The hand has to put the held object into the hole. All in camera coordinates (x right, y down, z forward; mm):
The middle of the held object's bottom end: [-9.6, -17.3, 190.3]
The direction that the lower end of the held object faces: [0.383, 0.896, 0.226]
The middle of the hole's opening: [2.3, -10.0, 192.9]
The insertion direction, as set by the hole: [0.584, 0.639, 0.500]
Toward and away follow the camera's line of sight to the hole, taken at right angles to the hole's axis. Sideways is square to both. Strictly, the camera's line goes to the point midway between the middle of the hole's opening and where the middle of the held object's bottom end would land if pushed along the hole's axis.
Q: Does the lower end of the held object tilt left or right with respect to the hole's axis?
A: left

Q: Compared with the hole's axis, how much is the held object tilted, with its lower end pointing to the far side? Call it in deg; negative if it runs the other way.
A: -17

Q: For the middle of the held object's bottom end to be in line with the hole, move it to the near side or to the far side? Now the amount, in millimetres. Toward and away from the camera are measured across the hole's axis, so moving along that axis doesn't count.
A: near side, 4.4 mm

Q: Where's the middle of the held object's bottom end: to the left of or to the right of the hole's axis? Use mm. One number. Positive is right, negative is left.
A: -4.0
